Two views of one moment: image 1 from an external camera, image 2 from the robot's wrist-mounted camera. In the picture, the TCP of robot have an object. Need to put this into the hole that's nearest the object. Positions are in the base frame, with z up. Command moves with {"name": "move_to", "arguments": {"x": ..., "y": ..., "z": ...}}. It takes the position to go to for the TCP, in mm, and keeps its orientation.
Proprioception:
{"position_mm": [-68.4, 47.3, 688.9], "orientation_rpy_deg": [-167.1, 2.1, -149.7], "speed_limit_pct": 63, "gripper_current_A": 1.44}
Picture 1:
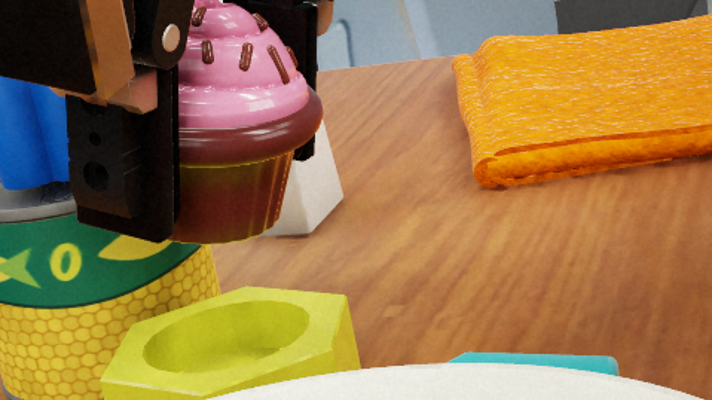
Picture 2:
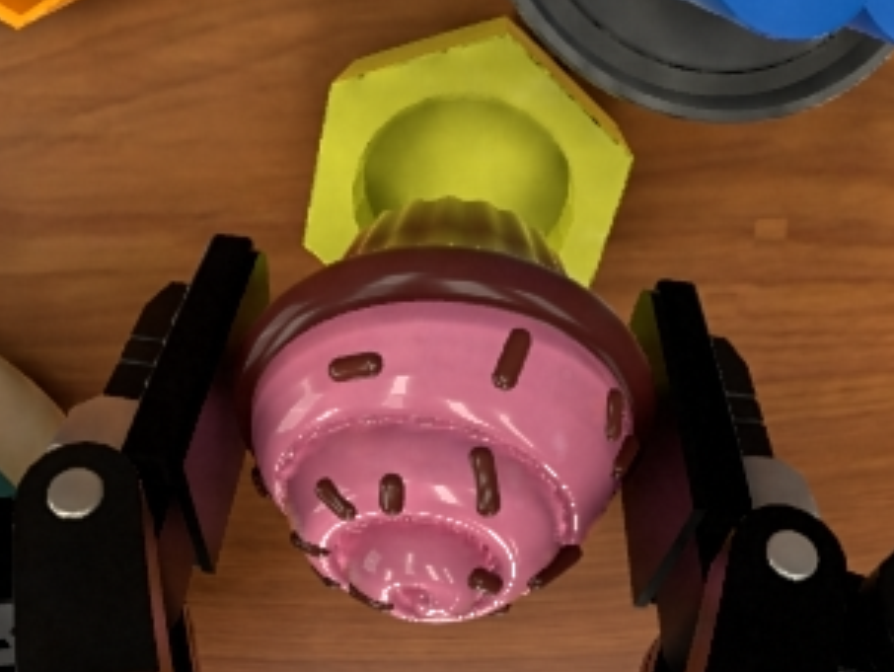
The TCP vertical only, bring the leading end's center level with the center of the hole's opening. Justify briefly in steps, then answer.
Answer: Now at [-68.4, 47.3, 688.9]
Move by [0.0, 0.0, -29.8]
x: -68.4 + 0.0 = -68.4
y: 47.3 + 0.0 = 47.3
z: 688.9 - 29.8 = 659.1
=> {"name": "move_to", "arguments": {"x": -68.4, "y": 47.3, "z": 659.1}}

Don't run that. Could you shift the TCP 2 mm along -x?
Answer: {"name": "move_to", "arguments": {"x": -70.4, "y": 47.3, "z": 688.9}}
